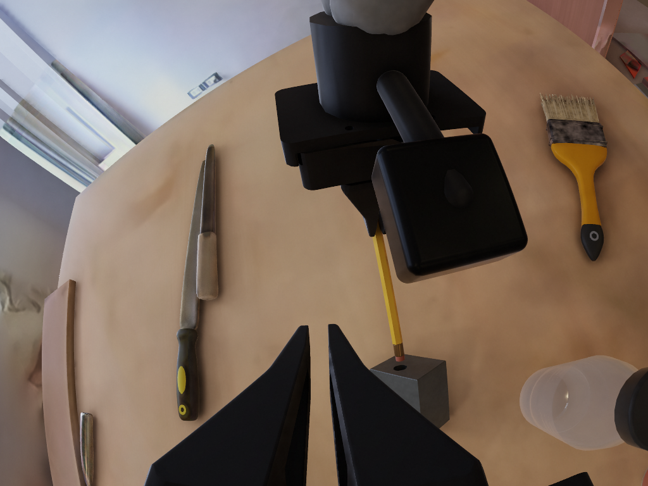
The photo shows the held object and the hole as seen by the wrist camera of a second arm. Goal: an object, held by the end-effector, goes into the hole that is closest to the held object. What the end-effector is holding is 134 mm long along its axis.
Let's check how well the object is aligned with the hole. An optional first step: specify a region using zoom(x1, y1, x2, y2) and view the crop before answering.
zoom(350, 290, 450, 390)
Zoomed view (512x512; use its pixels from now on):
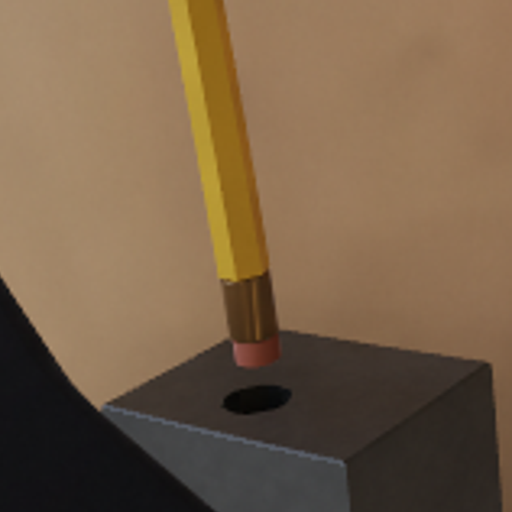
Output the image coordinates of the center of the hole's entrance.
(256, 399)
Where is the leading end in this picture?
(259, 359)
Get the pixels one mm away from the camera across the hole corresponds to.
2.6
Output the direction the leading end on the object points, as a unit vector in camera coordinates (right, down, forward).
[0.20, 0.98, -0.01]
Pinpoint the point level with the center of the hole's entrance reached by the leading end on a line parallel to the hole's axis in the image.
(264, 402)
